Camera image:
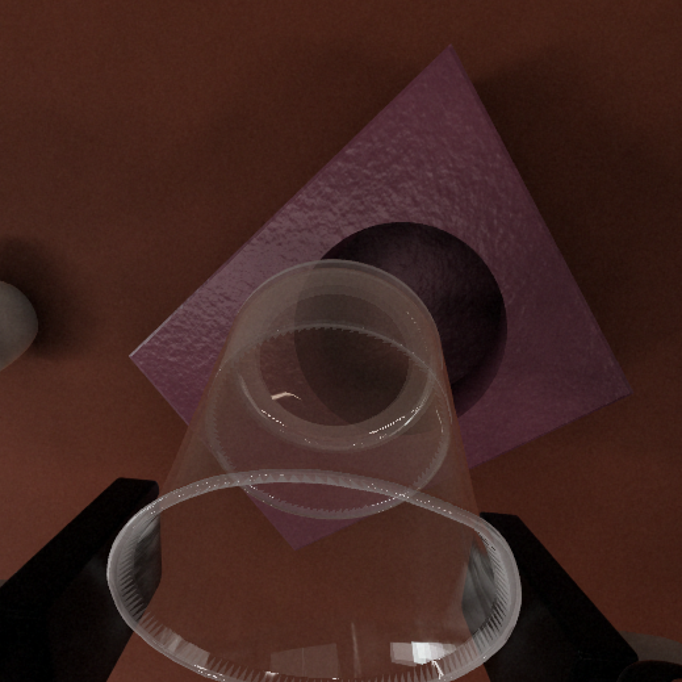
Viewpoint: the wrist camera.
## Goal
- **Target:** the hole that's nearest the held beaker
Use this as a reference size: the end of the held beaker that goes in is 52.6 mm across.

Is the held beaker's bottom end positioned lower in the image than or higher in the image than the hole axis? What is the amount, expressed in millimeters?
lower, 5 mm
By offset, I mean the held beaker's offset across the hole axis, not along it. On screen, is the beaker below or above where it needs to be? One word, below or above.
below
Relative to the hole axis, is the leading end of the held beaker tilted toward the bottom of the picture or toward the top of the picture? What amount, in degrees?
up, 12.1°
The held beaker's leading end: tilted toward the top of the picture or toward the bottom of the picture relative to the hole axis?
up
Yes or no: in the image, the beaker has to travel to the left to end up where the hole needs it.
No
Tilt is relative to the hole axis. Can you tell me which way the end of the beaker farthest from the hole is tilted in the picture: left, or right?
Right
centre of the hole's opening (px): (394, 340)
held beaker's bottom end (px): (333, 363)
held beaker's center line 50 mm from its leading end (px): (320, 509)
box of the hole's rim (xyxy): [294, 222, 506, 435]
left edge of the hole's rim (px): (293, 332)
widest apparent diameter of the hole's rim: 215 px
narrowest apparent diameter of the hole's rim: 210 px
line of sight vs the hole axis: 17.0°
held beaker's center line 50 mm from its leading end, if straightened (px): (262, 456)
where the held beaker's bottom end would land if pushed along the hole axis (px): (340, 353)
